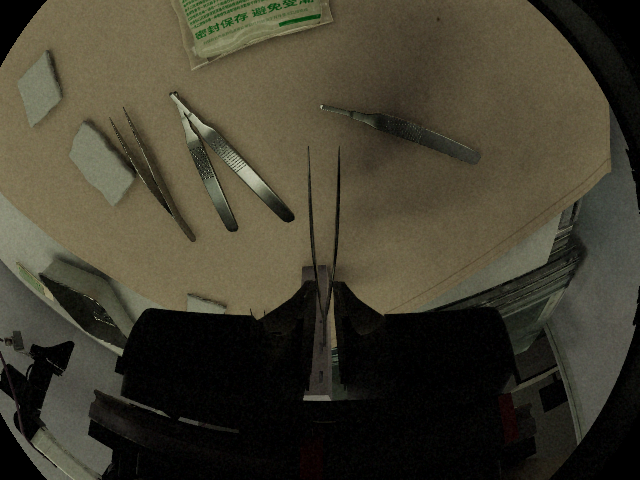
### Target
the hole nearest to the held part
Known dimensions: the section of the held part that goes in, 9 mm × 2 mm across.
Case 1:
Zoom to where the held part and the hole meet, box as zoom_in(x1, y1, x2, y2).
zoom_in(270, 310, 370, 410)
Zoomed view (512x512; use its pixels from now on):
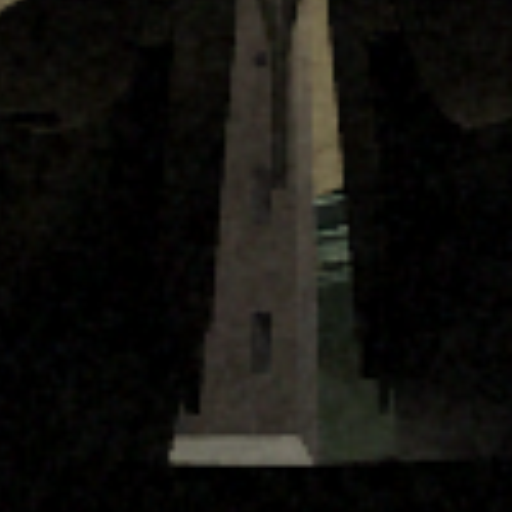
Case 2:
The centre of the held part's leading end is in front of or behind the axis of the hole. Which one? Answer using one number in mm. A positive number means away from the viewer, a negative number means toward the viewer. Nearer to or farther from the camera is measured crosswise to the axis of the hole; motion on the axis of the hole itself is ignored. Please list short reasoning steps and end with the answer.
Leading end at (278, 179), hole at (261, 195)
Gap along the axis ≈ 10.0 mm
Pushed straight in, it lands at (285, 203)
Its miss has a component of 15.3 px toward the viewer
Scale that way ≈ 6.03 px/mm
Offset = 15.3 / 6.03 = 2.5 mm
So: -2.5
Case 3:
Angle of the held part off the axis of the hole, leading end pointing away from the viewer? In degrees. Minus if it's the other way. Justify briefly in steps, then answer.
Leading end at (278, 179)
30 mm back along its center line: (278, 53)
If it were straight, that would be at (251, 89)
The difference has a component of 28.9 px away from the viewer
At about 7.02 px/mm, that's 28.9 / 7.02 = 4.1 mm
Its rear end leans asin(4.1 / 30) = 8° that way, so its leading end points toward the viewer
So: -8
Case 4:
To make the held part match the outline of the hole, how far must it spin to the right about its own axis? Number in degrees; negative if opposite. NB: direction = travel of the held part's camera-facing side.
-1
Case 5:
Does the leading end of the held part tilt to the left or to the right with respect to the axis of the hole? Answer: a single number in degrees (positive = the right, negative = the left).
-9
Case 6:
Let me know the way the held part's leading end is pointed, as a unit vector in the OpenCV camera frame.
[0.01, 0.83, 0.56]
